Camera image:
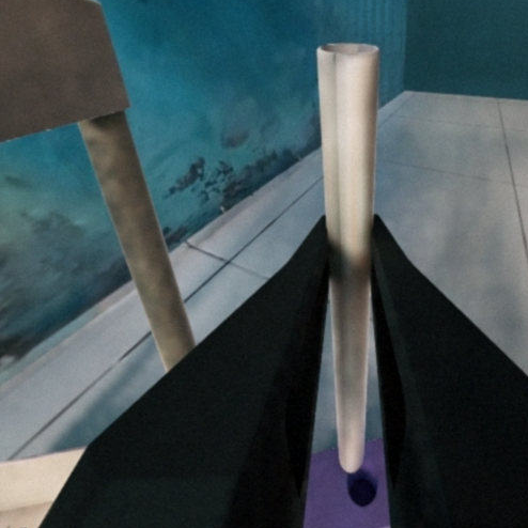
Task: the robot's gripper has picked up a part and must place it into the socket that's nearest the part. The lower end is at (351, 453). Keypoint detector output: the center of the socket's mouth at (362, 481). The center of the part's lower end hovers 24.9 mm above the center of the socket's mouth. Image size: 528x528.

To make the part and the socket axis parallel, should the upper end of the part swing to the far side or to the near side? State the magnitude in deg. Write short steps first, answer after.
If it were straight, the part would be seen about 22° from end-on
It's seen about 15° from end-on
Its upper end leans 22 - 15 = 7° to the near side, so its lower end points to the far side
Answer: Far side, 7 deg
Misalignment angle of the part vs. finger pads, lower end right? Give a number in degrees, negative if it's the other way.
0
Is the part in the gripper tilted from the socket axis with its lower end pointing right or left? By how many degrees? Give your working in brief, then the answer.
Lower end at (351, 453)
50 mm back along its center line: (351, 415)
If it were straight, that would be at (350, 402)
The difference has a component of 0.8 px right
At about 1.81 px/mm, that's 0.8 / 1.81 = 0.4 mm
Its upper end leans asin(0.4 / 50) = 0° that way
Answer: 0 deg
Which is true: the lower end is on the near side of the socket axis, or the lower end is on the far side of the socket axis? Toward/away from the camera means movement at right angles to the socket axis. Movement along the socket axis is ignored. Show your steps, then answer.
Lower end at (351, 453), socket at (362, 481)
Gap along the axis ≈ 24.9 mm
Pushed straight in, it lands at (351, 475)
Its miss has a component of 6.2 px to the far side
Scale that way ≈ 2.38 px/mm
Offset = 6.2 / 2.38 = 2.6 mm
Answer: Far side
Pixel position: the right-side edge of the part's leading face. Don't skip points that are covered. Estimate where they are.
(364, 453)
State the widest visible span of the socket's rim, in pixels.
48 px
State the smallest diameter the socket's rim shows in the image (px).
31 px
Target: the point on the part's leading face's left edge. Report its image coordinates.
(338, 453)
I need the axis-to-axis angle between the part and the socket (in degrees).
7 deg
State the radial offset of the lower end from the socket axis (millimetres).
7.3 mm
